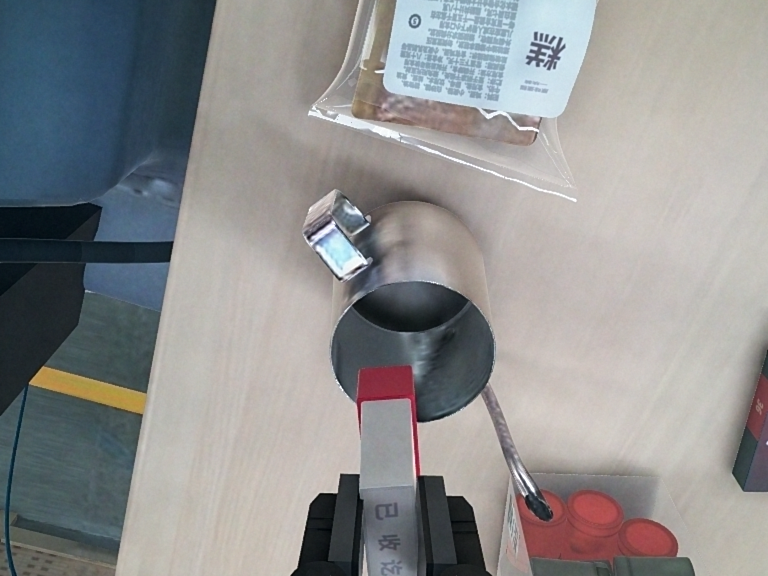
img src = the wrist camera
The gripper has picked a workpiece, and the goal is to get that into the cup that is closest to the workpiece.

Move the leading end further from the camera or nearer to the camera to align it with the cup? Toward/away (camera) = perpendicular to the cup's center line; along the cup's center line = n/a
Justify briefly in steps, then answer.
Leading end at (389, 418), cup at (412, 355)
Gap along the axis ≈ 34.7 mm
Pushed straight in, it lands at (390, 364)
Its miss has a component of 8.7 px further from the camera
Scale that way ≈ 2.27 px/mm
Offset = 8.7 / 2.27 = 3.8 mm
Answer: Nearer
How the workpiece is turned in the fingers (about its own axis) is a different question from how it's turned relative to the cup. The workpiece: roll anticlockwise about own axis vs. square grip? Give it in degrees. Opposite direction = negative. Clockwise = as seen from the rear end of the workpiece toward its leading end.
6
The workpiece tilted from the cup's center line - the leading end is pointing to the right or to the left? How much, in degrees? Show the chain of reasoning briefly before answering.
Leading end at (389, 418)
50 mm back along its center line: (390, 507)
If it were straight, that would be at (388, 526)
The difference has a component of 3.0 px to the right
At about 3.68 px/mm, that's 3.0 / 3.68 = 0.8 mm
Its rear end leans asin(0.8 / 50) = 1° that way, so its leading end points to the left
Answer: Left, 1°
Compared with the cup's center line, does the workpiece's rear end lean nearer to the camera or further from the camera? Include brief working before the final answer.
Leading end at (389, 418)
50 mm back along its center line: (390, 507)
If it were straight, that would be at (388, 526)
The difference has a component of 18.0 px nearer to the camera
At about 2.83 px/mm, that's 18.0 / 2.83 = 6.4 mm
Its rear end leans asin(6.4 / 50) = 7° that way, so its leading end points further from the camera
Answer: Nearer
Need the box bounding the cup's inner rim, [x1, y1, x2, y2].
[331, 281, 494, 422]
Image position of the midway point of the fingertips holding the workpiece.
(390, 520)
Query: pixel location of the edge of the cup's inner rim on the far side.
(413, 422)
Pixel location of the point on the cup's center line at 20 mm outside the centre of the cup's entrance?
(413, 384)
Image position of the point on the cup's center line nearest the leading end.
(414, 408)
